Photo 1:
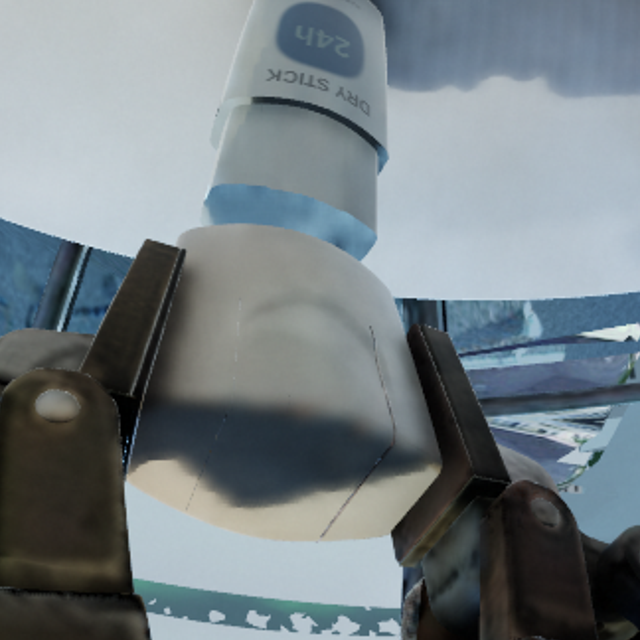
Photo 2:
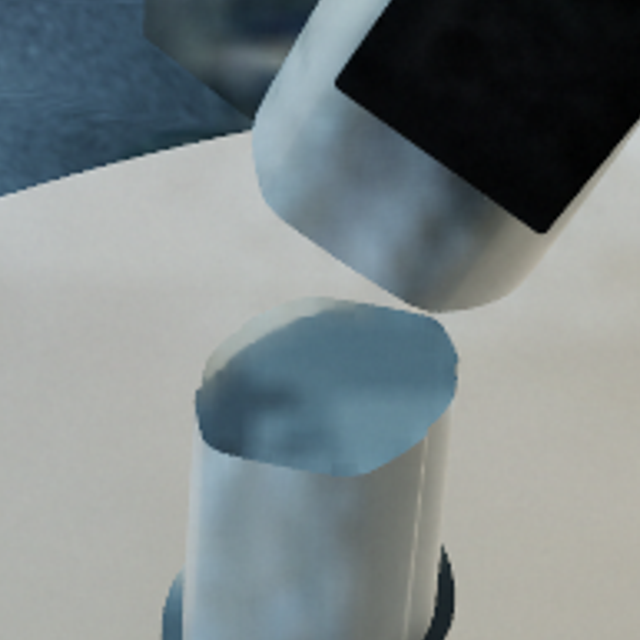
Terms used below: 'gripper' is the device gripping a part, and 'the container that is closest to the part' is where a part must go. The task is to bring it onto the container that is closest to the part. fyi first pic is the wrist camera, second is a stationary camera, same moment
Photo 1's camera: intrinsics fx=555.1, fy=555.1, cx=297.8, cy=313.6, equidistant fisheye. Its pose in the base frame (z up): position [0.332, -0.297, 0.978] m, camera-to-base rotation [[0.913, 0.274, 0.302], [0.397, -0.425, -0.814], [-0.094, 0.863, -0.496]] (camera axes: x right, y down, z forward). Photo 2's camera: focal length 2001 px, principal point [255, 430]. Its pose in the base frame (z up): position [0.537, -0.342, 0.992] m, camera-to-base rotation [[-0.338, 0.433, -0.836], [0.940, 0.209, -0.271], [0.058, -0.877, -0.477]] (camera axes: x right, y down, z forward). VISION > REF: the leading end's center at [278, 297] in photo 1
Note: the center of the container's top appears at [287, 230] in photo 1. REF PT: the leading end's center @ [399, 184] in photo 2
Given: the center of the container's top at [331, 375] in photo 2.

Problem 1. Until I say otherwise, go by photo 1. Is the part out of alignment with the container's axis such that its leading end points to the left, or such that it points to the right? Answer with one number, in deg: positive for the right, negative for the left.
-4.2

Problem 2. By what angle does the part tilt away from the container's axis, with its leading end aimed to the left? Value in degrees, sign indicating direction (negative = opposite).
4.2
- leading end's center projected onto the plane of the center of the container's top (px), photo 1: [289, 216]
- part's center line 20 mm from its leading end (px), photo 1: [278, 363]
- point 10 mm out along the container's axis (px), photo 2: [338, 284]

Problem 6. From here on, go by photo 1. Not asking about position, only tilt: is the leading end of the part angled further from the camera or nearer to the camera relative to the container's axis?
further
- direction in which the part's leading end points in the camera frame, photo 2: [-0.48, 0.72, 0.49]
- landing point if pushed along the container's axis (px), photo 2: [380, 377]
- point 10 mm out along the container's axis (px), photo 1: [282, 266]
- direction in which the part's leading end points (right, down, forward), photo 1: [-0.03, -0.57, 0.82]

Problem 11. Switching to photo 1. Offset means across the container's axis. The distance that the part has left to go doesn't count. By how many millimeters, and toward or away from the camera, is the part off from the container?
5.0 mm toward the camera.

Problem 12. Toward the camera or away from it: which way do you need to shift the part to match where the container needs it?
Away

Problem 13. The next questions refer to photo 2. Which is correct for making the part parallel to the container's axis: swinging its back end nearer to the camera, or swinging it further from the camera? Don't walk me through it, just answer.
further

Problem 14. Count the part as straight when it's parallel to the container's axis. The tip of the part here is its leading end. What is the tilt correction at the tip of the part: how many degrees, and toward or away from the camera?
3.2° toward the camera

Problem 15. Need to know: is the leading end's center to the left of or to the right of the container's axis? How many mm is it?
5.0 mm right

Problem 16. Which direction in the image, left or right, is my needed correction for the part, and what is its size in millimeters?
Left, 5.0 mm
